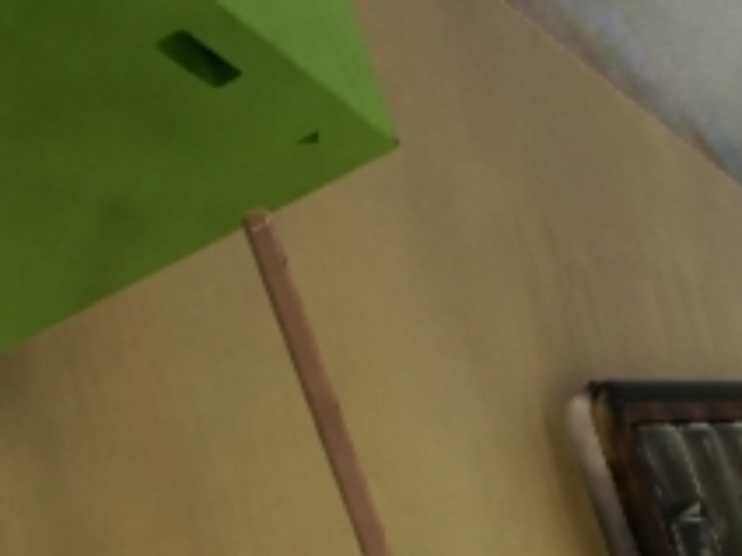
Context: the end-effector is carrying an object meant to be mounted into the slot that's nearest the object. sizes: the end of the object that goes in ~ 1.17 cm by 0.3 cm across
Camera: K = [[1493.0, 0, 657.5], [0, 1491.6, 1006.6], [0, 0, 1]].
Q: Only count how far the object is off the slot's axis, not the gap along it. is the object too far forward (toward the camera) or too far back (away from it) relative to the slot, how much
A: too far back, 3.3 mm

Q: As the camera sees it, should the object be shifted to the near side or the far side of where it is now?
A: the near side

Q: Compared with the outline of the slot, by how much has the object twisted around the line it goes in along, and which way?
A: Clockwise, 22°.
